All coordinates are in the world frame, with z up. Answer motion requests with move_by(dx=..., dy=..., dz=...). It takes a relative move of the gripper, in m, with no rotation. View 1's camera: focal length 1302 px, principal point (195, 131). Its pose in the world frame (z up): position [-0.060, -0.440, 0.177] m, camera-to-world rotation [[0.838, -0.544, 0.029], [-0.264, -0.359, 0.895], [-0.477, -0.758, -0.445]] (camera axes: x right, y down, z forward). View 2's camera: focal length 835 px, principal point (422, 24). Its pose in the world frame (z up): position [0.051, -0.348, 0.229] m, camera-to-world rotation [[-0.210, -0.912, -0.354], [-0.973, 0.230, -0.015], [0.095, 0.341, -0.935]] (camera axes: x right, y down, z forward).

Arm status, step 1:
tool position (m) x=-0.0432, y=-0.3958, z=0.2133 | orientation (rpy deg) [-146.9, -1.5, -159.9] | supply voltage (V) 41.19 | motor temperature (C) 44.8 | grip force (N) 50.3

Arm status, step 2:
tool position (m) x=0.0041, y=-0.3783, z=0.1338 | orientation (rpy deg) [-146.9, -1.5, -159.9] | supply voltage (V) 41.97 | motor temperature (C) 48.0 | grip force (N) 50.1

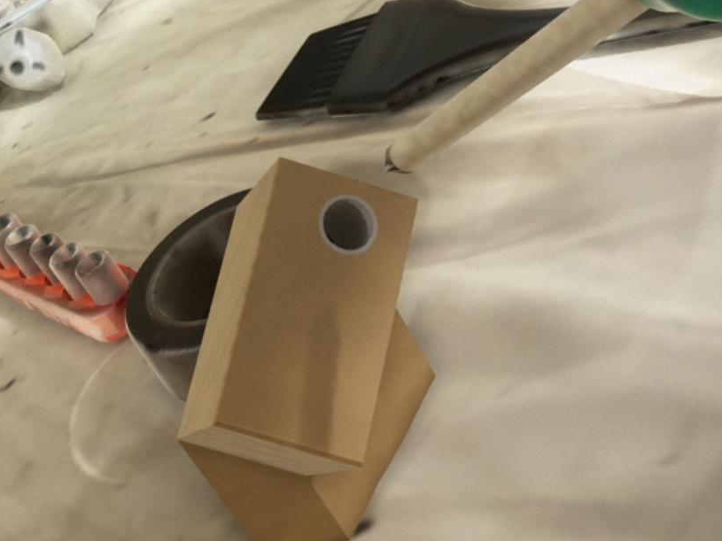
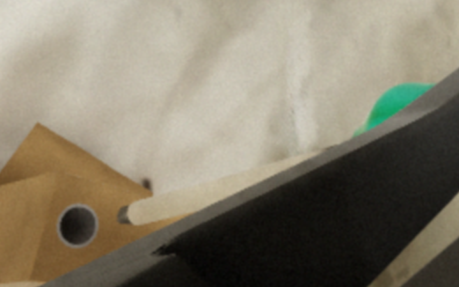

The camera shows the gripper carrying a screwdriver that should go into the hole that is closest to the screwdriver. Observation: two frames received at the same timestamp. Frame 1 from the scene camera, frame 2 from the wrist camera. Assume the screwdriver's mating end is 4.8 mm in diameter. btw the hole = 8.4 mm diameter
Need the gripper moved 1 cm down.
move_by(dx=0.0000, dy=0.0000, dz=-0.0100)
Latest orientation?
[-146.9, -1.5, -159.9]
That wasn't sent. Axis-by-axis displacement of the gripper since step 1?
x=0.0473, y=0.0175, z=-0.0795
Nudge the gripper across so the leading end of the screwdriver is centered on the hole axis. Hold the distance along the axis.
move_by(dx=-0.0015, dy=-0.0021, dz=-0.0022)
